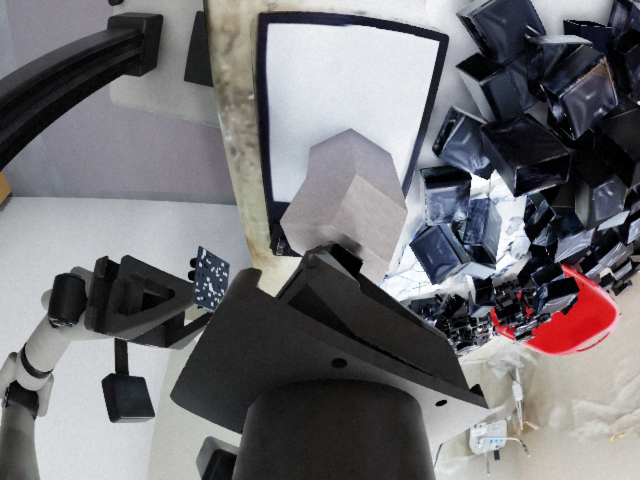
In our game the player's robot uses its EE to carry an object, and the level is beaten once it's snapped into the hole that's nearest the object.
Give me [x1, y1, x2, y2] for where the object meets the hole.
[280, 210, 380, 310]
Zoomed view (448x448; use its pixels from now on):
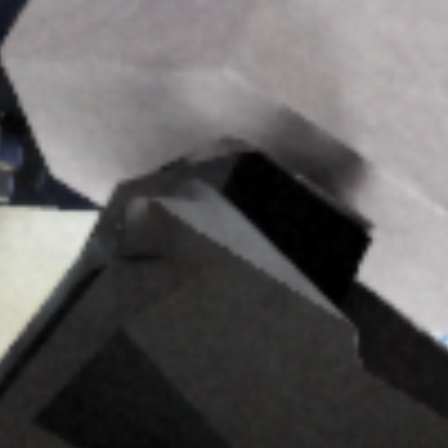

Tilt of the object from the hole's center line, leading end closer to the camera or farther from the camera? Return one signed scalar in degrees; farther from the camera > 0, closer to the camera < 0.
1

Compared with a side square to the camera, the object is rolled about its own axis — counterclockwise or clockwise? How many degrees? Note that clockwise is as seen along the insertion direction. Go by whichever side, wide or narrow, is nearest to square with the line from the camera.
Clockwise, 25 degrees

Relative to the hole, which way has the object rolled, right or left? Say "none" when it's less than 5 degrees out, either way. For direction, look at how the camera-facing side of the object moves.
Right

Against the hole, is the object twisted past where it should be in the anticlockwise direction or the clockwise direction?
clockwise
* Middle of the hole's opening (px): (238, 206)
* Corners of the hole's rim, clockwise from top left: (118, 187), (232, 132), (382, 228), (243, 263)
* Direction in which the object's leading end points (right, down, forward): [0.43, -0.82, 0.37]
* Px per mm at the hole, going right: 6.7
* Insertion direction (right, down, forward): [0.42, -0.83, 0.36]
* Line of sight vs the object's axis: 70 degrees
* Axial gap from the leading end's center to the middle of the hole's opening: 0.8 mm
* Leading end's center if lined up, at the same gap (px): (236, 211)
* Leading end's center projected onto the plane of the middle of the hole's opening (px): (239, 200)
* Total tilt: 1 degree
